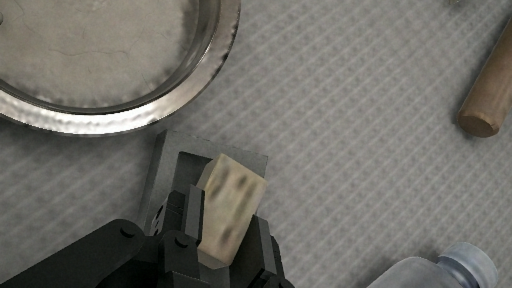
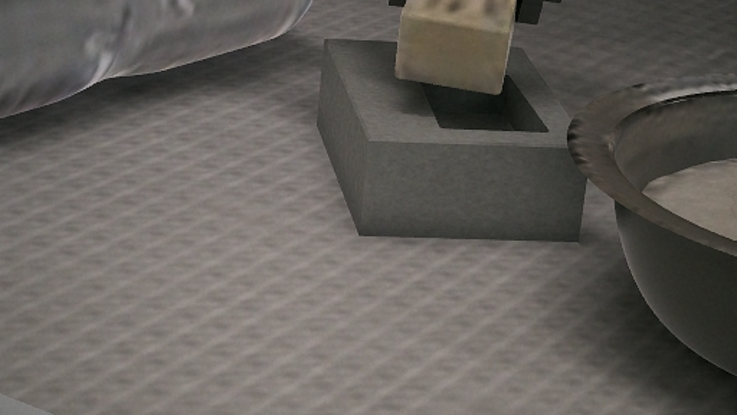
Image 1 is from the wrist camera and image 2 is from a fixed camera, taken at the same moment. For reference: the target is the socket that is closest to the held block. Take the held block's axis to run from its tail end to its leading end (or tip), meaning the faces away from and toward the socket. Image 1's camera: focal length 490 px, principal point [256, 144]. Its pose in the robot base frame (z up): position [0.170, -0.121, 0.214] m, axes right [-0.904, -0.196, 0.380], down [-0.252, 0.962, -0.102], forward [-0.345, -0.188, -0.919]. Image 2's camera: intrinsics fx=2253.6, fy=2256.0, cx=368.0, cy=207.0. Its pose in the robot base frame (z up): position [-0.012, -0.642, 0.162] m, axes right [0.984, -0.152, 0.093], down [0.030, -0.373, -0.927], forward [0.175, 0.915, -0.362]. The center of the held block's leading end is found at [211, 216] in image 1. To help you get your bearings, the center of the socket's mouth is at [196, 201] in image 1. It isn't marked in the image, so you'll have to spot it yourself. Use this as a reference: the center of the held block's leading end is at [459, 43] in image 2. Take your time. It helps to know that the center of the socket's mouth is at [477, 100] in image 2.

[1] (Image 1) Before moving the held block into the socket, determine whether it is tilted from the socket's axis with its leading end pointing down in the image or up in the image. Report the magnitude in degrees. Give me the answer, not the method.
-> down, 13 degrees
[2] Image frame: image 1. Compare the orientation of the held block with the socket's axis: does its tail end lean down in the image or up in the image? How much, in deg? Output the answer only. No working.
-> up, 13 degrees
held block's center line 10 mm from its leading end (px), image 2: [463, 8]
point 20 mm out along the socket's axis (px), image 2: [486, 22]
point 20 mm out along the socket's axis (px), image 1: [208, 201]
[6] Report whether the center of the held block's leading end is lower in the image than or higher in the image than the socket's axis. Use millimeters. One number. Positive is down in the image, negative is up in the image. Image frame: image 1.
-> 6.0
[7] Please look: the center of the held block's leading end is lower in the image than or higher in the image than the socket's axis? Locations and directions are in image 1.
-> lower
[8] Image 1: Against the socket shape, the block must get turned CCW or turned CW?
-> CCW
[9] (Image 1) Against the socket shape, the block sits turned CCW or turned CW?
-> CW
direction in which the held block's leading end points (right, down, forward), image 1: [-0.45, 0.31, 0.84]
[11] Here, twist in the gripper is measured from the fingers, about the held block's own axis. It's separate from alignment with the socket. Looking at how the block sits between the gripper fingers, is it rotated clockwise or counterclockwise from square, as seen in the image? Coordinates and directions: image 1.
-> Clockwise
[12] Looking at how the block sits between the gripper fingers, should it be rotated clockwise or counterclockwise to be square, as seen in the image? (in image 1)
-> Counterclockwise
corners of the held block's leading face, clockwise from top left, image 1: [206, 163], [252, 190], [216, 272], [165, 244]
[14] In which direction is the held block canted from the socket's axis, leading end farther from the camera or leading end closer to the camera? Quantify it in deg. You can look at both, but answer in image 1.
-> closer, 4 degrees
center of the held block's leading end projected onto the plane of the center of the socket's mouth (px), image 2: [453, 92]
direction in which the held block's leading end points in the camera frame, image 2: [-0.09, 0.82, 0.57]
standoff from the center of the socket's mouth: 12.5 mm
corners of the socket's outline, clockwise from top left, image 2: [409, 70], [512, 74], [550, 132], [440, 128]
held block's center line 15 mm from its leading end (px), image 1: [224, 209]
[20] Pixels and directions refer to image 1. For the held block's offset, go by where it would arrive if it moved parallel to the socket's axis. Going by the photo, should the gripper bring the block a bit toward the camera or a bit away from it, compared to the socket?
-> A bit toward the camera, 4.2 mm.
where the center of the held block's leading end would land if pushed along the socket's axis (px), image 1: [203, 215]
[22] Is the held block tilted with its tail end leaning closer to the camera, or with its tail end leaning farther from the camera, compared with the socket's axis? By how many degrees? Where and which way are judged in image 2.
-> closer, 13 degrees
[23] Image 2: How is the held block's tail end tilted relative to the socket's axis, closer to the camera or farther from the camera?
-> closer
